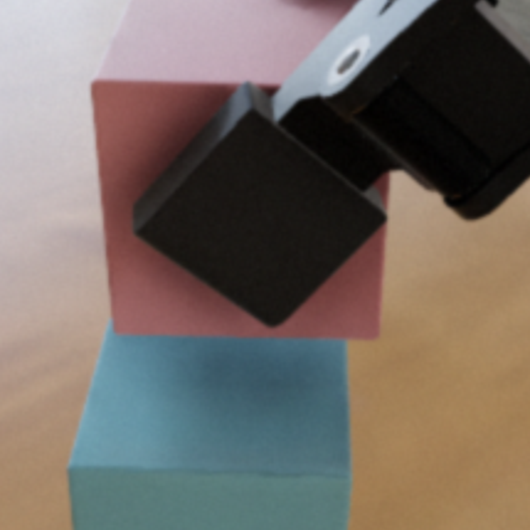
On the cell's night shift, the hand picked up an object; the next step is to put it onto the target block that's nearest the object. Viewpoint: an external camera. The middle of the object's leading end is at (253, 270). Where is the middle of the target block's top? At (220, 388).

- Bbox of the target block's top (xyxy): [63, 312, 354, 479]
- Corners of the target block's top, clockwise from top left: (107, 312), (348, 322), (354, 479), (63, 469)
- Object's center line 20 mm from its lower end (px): (252, 119)
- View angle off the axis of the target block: 53°
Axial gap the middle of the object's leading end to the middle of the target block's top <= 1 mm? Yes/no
No
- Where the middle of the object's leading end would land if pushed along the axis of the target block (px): (252, 322)
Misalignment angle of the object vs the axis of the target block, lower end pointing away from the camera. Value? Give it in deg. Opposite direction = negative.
0
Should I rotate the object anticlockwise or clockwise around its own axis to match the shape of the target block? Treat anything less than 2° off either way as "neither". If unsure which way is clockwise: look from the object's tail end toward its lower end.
neither
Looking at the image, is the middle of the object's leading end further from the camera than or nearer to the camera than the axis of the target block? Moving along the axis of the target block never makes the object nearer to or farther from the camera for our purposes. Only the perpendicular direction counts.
Further
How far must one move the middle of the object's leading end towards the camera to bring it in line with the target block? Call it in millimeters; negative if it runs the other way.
14.2
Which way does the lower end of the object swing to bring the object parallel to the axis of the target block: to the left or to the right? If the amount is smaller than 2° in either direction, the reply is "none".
none
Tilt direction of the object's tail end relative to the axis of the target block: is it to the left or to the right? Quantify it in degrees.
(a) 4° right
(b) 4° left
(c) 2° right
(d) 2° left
d
